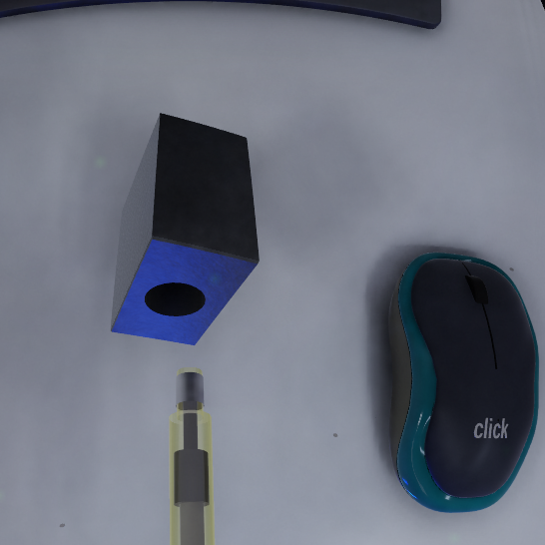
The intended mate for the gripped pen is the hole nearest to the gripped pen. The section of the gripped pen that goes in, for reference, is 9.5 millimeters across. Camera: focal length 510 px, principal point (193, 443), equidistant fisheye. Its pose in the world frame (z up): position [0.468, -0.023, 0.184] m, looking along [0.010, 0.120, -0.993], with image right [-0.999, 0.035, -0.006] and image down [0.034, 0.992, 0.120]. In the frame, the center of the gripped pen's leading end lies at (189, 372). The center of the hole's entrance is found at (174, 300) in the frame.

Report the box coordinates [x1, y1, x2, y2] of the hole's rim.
[144, 282, 205, 316]
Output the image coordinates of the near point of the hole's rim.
(174, 282)
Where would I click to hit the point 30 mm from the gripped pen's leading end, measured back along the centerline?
(191, 499)
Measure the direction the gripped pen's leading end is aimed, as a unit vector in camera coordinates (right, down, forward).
[-0.02, -0.95, 0.31]
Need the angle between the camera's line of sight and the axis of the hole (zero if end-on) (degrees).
56°
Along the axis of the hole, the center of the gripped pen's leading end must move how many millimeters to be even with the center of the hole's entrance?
12.6 mm
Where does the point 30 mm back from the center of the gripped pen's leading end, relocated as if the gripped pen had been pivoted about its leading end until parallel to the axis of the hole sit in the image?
(189, 499)
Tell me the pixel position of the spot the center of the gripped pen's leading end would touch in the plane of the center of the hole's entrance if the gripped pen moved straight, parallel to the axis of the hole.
(189, 326)
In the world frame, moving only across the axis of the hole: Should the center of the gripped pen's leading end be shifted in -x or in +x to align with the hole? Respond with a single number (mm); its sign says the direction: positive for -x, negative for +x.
-2.9
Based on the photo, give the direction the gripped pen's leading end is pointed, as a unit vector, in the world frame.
[-0.01, -0.91, -0.42]
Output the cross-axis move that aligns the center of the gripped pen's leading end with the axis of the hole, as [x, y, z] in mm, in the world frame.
[2.9, -4.9, 10.4]
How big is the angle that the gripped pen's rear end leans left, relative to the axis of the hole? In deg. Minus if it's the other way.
-1
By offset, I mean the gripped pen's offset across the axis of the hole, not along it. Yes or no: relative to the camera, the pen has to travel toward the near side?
Yes
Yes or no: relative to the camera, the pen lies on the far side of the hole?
Yes
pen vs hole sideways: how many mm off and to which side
3.5 mm, right
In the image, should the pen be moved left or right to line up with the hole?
Left
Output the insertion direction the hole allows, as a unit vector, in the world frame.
[-0.03, -0.91, -0.42]
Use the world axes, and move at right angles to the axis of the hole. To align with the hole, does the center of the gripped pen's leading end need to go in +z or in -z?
+z
